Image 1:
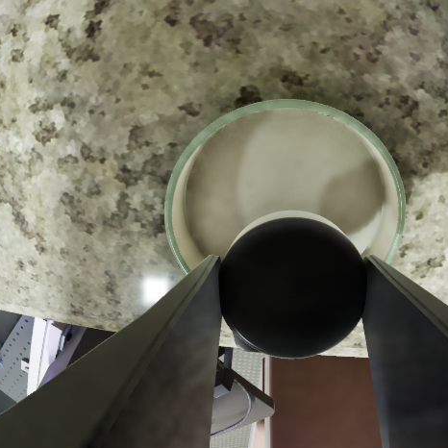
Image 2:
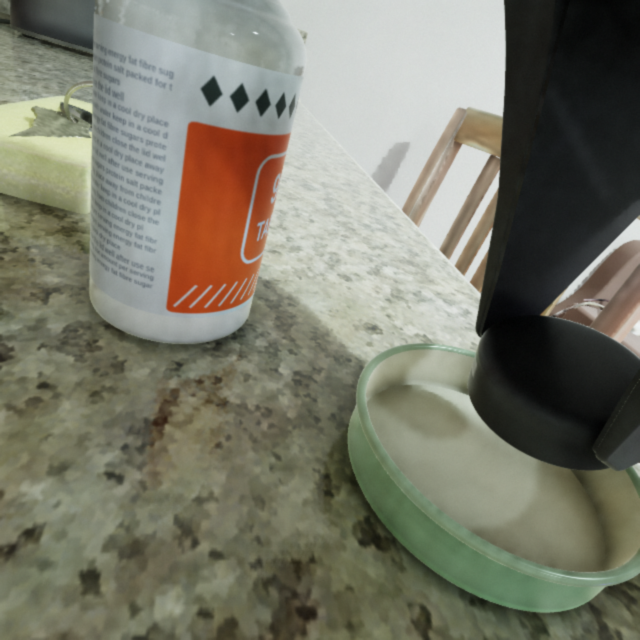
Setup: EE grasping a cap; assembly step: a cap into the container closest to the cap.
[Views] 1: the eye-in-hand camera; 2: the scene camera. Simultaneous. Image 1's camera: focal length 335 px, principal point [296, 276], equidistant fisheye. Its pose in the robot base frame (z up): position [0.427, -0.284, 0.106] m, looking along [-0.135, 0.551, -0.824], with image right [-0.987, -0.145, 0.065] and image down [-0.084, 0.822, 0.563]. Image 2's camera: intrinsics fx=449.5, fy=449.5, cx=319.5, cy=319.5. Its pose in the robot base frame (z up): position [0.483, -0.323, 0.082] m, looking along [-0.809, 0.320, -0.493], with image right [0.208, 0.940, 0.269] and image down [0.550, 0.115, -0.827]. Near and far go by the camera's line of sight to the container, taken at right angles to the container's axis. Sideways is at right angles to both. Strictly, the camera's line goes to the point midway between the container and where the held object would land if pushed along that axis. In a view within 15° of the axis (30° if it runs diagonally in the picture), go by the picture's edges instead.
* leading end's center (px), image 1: [291, 277]
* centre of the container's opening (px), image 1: [286, 227]
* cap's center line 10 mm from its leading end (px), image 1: [292, 290]
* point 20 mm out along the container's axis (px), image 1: [290, 263]
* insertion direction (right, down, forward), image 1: [-0.06, -0.56, 0.82]
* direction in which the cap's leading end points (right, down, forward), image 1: [-0.04, -0.35, 0.93]
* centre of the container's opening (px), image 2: [499, 430]
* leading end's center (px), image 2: [547, 403]
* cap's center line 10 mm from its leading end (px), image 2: [562, 374]
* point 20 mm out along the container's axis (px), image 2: [541, 368]
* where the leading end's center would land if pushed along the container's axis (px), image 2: [533, 424]
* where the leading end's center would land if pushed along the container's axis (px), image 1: [290, 264]
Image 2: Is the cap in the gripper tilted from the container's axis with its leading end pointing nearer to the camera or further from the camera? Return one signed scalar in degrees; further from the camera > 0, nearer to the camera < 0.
12.5
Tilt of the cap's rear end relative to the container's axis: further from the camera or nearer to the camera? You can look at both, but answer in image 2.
nearer
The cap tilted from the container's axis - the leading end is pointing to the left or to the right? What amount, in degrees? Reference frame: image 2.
right, 5.7°
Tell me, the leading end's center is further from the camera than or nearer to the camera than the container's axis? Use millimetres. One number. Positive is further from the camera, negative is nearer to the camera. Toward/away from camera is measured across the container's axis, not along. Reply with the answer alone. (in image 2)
11.7
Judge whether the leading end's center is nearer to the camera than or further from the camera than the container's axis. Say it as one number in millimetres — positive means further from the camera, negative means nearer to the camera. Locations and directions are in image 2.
11.7
